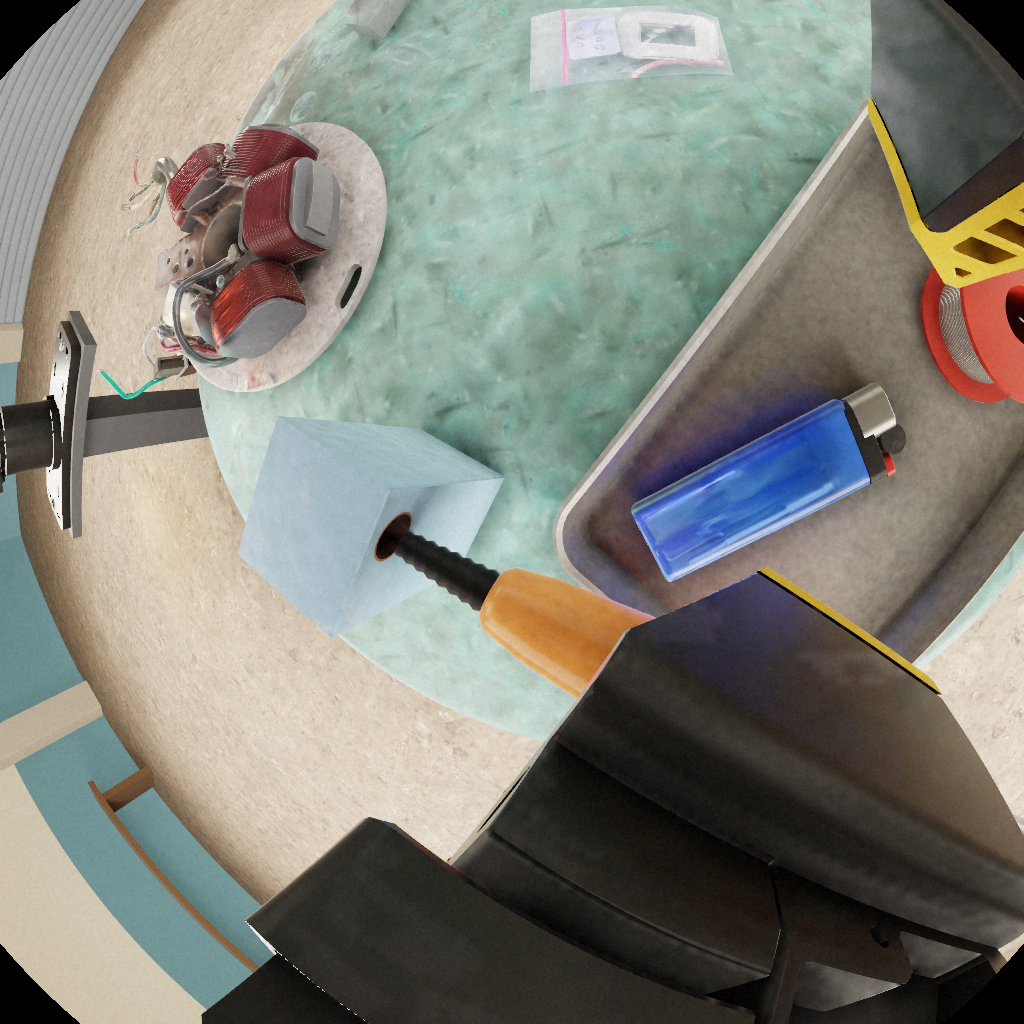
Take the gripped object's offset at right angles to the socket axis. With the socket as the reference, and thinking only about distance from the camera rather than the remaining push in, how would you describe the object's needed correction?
Closer to the camera
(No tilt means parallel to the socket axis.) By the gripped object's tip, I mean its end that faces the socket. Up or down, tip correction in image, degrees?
Up 3°
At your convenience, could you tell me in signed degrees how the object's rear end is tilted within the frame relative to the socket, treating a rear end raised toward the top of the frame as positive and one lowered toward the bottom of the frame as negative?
+3°
